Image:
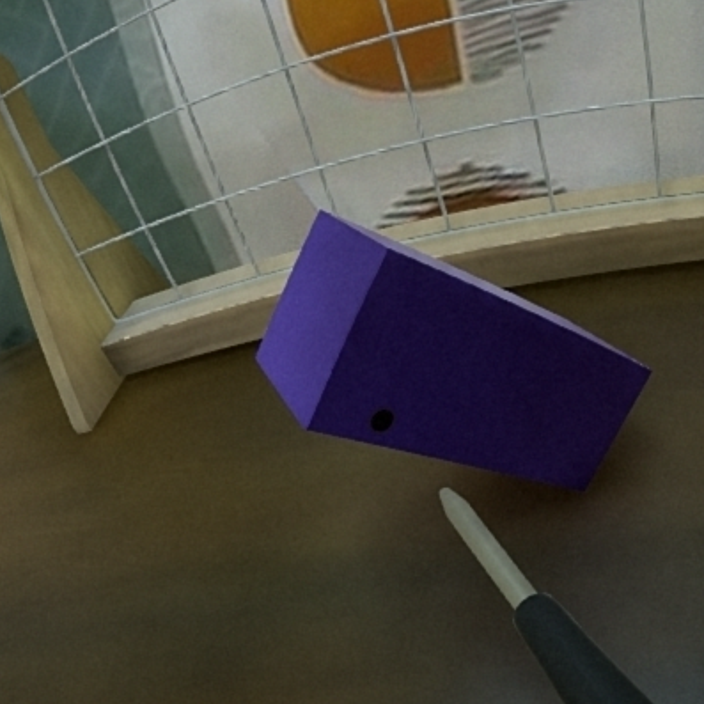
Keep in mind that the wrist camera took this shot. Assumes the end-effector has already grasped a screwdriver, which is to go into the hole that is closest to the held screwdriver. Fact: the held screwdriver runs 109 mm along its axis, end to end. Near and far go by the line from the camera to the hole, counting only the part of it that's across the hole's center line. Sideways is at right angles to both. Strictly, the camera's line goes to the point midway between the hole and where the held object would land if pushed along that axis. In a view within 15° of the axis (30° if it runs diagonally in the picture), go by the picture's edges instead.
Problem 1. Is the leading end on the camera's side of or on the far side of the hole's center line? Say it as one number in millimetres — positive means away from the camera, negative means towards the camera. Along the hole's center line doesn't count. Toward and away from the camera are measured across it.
2.1
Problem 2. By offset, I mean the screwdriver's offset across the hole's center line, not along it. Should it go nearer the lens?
Yes
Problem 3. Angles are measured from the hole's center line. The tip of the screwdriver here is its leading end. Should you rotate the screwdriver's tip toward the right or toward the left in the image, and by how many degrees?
Toward the left, 4°
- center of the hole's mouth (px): [382, 420]
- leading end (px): [444, 492]
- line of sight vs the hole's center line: 37°
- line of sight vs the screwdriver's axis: 44°
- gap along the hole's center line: 28.4 mm
